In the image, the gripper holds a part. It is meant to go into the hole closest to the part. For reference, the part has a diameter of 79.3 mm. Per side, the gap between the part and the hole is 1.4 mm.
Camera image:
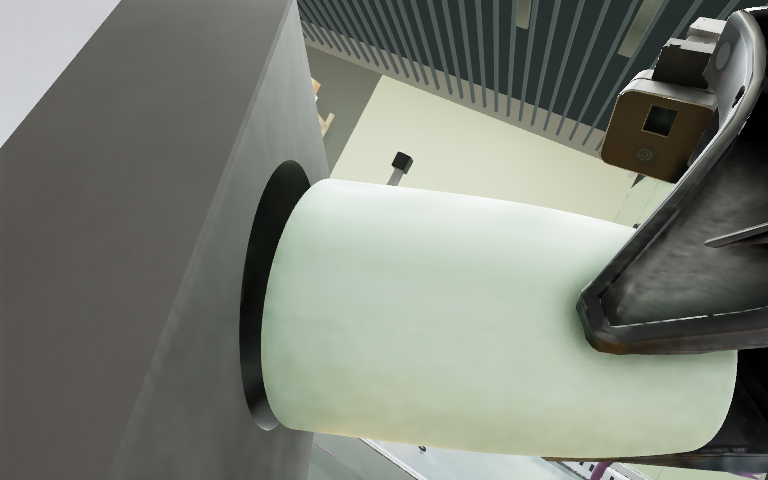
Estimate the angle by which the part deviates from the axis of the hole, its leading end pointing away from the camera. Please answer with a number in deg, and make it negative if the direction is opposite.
10
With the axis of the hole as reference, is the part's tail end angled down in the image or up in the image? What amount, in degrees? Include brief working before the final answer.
Leading end at (322, 298)
50 mm back along its center line: (477, 318)
If it were straight, that would be at (475, 306)
The difference has a component of 10.5 px down in the image
At about 3.24 px/mm, that's 10.5 / 3.24 = 3.2 mm
Its tail end leans asin(3.2 / 50) = 4° that way, so its leading end points up in the image
Answer: down, 4 degrees
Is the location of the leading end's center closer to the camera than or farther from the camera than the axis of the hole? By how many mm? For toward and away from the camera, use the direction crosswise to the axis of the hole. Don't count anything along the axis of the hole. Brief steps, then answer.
Leading end at (322, 298), hole at (290, 289)
Gap along the axis ≈ 9.5 mm
Pushed straight in, it lands at (294, 297)
Its miss has a component of 4.3 px farther from the camera
Scale that way ≈ 0.82 px/mm
Offset = 4.3 / 0.82 = 5.2 mm
Answer: farther, 5.2 mm
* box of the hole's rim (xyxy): [239, 160, 318, 428]
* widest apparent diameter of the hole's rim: 270 px
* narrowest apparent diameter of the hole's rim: 75 px
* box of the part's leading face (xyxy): [259, 179, 358, 427]
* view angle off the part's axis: 69 degrees
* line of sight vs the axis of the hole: 75 degrees
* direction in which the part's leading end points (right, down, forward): [-0.97, -0.08, 0.23]
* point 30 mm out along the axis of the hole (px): (384, 294)
